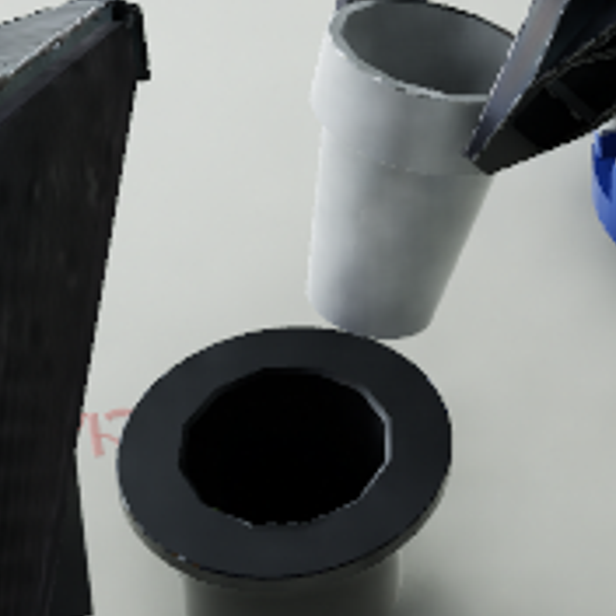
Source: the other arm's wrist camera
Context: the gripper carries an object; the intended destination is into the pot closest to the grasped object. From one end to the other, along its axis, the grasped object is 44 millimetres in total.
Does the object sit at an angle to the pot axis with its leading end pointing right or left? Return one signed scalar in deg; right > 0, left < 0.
-14
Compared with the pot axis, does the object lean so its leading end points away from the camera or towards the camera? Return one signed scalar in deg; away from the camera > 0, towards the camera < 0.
-8
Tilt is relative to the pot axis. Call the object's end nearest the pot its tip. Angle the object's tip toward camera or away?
away
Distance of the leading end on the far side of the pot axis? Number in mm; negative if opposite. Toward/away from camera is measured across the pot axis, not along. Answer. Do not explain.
14.3
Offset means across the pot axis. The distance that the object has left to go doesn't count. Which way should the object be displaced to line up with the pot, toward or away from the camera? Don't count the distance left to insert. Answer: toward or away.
toward
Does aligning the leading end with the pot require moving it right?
no
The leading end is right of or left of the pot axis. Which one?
right
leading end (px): (370,301)
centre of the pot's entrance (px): (285,441)
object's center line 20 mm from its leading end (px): (399,188)
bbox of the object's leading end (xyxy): [305, 264, 434, 341]
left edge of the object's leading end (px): (305,292)
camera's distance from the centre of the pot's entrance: 31.4 cm
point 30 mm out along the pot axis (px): (277,285)
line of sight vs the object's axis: 58°
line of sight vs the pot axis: 45°
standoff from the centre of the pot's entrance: 13.2 mm
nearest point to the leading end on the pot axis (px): (282,375)
